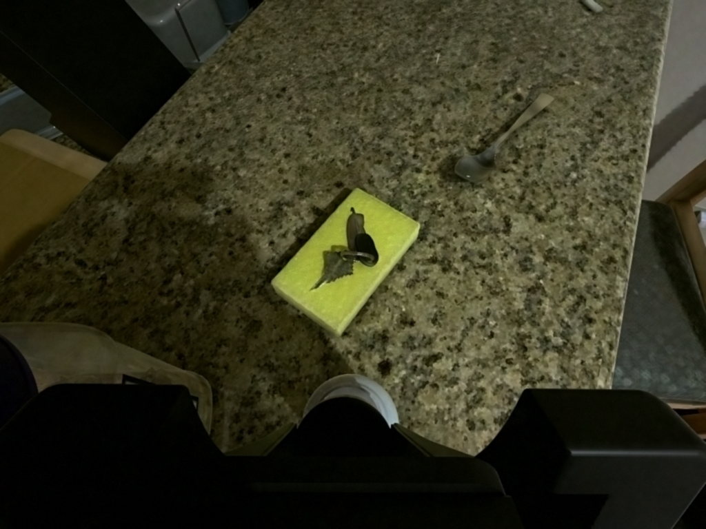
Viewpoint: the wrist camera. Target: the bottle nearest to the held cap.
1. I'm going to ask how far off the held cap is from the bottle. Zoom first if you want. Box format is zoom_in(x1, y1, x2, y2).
zoom_in(270, 329, 470, 529)
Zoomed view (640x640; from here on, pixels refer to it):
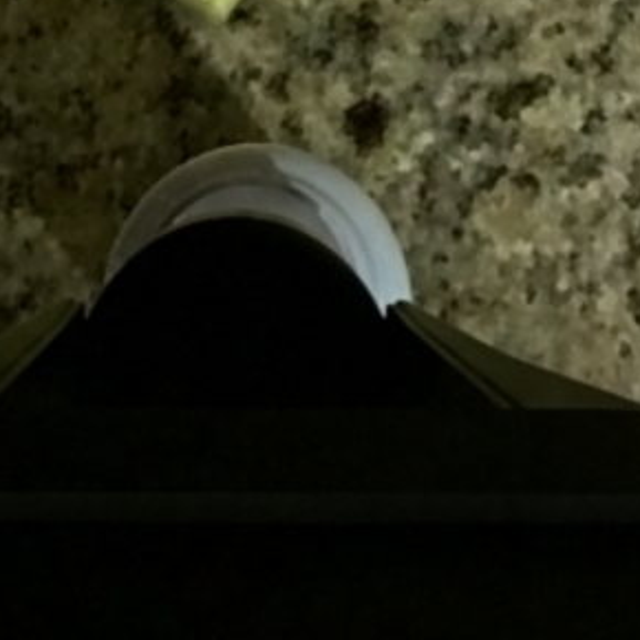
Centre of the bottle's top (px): [248, 291]
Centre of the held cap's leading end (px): [235, 367]
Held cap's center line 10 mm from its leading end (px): [235, 386]
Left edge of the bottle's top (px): [136, 292]
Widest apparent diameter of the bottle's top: 241 px
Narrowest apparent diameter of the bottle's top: 220 px
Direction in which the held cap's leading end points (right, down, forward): [-0.02, 0.24, 0.97]
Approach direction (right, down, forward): [0.04, 0.45, 0.89]
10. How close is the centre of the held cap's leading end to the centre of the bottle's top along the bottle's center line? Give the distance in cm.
Unclear when looking along the axis: about 0.10 to 2.00 cm. A look from the side would settle it.
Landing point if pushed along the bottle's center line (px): [239, 368]
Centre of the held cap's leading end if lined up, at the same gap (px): [244, 287]
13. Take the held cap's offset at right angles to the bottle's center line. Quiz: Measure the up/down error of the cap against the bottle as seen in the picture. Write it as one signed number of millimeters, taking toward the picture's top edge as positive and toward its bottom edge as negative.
-9.9 mm
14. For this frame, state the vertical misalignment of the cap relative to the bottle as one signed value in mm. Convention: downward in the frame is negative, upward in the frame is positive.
-9.9 mm
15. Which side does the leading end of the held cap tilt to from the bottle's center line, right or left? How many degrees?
3° left
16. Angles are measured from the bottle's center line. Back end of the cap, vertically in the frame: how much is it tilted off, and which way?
13°, down
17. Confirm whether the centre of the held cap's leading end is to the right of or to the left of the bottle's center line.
Left
